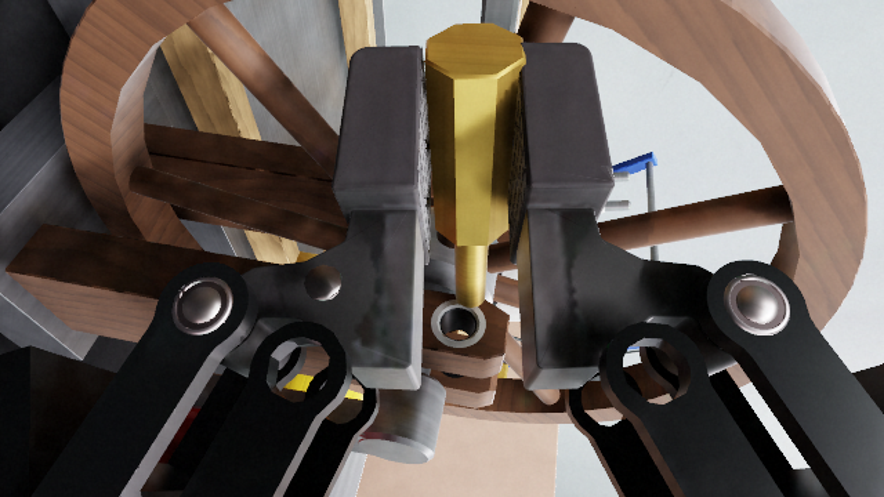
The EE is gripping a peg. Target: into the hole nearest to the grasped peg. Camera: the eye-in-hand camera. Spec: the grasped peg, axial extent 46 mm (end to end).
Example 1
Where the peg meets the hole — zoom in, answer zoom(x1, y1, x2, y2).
zoom(340, 180, 600, 440)
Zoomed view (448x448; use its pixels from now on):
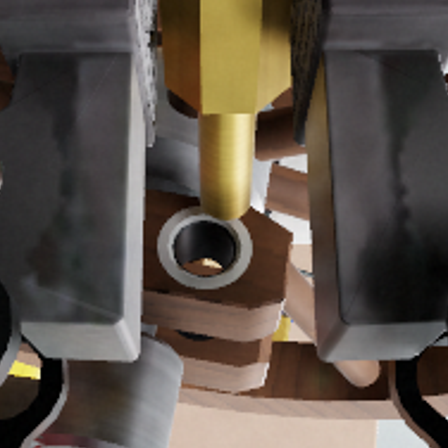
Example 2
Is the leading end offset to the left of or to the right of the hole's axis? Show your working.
Leading end at (225, 203), hole at (204, 246)
Gap along the axis ≈ 0.4 mm
Pushed straight in, it lands at (225, 205)
Its miss has a component of 18.7 px to the right
Scale that way ≈ 10.36 px/mm
Offset = 18.7 / 10.36 = 1.8 mm
Answer: Right
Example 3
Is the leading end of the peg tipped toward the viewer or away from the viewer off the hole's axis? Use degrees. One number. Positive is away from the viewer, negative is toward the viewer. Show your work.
Leading end at (225, 203)
20 mm back along its center line: (227, 68)
If it were straight, that would be at (233, 72)
The difference has a component of 3.9 px away from the viewer
At about 9.44 px/mm, that's 3.9 / 9.44 = 0.4 mm
Its rear end leans asin(0.4 / 20) = 1° that way, so its leading end points toward the viewer
Answer: -1
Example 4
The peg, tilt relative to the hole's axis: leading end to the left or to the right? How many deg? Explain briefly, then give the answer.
Leading end at (225, 203)
20 mm back along its center line: (227, 68)
If it were straight, that would be at (233, 72)
The difference has a component of 5.5 px to the left
At about 12.44 px/mm, that's 5.5 / 12.44 = 0.4 mm
Its rear end leans asin(0.4 / 20) = 1° that way, so its leading end points to the right
Answer: Right, 1 deg
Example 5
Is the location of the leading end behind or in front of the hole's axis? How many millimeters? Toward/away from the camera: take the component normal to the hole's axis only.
Behind, 4.7 mm
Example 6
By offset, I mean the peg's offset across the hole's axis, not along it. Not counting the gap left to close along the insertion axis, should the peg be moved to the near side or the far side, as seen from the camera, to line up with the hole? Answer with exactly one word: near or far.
near
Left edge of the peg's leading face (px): (199, 202)
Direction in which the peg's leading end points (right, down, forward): [0.03, 0.62, 0.78]
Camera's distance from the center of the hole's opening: 8.8 cm
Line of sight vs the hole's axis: 29 deg
